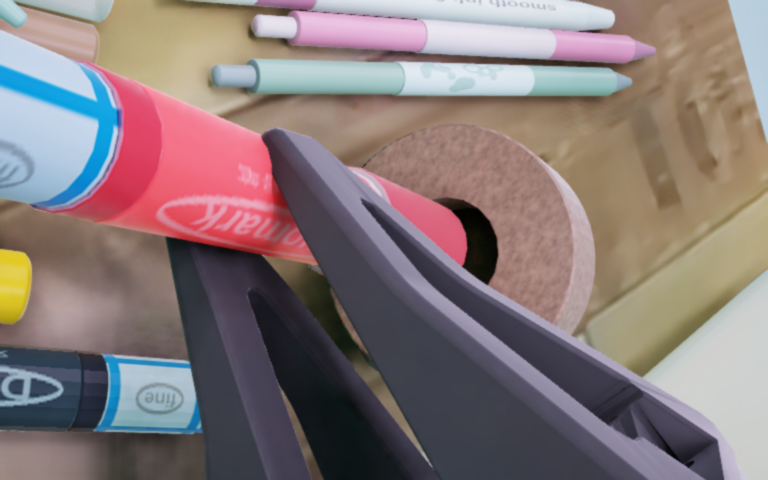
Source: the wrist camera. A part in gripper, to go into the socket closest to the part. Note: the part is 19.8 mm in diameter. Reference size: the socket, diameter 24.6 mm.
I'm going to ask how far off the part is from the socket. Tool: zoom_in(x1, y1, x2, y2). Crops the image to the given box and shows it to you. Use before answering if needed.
zoom_in(290, 100, 560, 370)
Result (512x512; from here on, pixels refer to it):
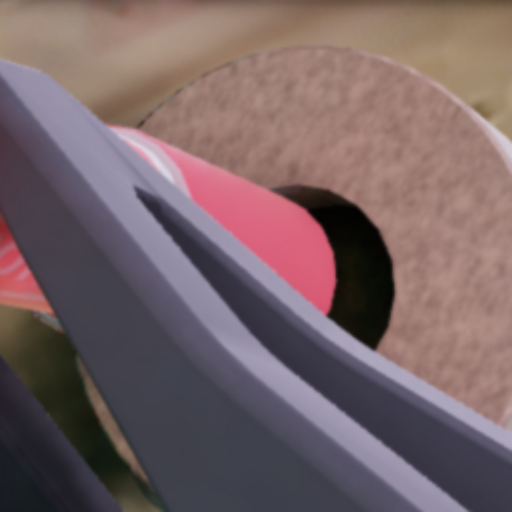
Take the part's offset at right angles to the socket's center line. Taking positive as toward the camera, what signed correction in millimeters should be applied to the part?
+3.7 mm
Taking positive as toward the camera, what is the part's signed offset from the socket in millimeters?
-3.7 mm
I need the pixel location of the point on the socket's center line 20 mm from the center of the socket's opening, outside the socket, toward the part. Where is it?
(227, 271)
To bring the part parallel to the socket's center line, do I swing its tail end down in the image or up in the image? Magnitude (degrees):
0°
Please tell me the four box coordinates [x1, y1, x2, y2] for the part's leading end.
[176, 194, 338, 365]
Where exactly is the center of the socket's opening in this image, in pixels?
(291, 290)
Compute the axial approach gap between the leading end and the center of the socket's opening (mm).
2.3 mm
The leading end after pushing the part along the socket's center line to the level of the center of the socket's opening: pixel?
(262, 281)
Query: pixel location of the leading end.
(255, 279)
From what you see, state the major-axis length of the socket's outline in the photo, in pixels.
212 px
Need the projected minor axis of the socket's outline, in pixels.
198 px
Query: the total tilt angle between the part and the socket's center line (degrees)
1°
